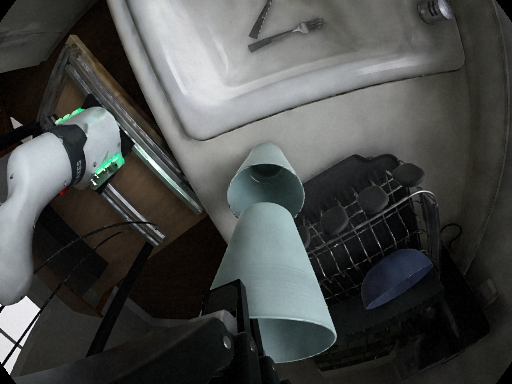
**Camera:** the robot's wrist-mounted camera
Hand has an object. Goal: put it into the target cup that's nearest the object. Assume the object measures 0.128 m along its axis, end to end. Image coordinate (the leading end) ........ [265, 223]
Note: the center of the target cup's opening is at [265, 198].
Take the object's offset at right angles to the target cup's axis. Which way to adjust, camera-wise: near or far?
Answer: Near.

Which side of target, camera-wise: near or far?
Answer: Far.

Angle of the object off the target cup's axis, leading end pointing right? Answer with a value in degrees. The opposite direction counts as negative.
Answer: -1

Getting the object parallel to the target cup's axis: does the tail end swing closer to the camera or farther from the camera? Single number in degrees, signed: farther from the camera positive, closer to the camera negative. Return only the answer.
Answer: +1
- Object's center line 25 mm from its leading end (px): [265, 240]
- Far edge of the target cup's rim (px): [265, 228]
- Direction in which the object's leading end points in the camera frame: [0.04, -0.49, 0.87]
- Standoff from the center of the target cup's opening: 31.4 mm
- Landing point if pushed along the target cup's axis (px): [266, 206]
